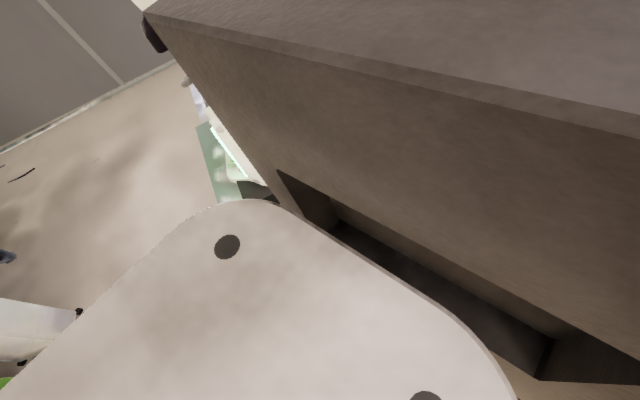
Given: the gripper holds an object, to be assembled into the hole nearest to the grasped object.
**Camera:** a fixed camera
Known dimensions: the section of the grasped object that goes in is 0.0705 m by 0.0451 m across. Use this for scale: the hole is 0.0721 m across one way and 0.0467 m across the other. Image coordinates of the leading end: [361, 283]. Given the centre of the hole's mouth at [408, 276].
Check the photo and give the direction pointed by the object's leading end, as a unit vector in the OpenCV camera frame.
[0.61, -0.71, 0.35]
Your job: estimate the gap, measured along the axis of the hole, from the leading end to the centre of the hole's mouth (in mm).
7.9 mm
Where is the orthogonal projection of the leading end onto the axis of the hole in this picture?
[391, 303]
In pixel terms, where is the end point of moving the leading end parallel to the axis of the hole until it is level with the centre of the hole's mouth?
[378, 258]
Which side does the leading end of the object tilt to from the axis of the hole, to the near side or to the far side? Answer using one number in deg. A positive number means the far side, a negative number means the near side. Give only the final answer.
4.7
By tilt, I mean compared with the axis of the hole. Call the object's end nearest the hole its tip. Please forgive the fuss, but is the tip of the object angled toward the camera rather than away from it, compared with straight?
No
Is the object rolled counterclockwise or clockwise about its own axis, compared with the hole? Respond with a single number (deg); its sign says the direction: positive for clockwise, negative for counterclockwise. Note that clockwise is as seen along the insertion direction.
2.7
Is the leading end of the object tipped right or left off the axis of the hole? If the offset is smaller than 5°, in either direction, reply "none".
none
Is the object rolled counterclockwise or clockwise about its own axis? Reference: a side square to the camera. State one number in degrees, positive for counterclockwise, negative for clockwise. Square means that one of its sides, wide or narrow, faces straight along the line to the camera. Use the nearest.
11.4
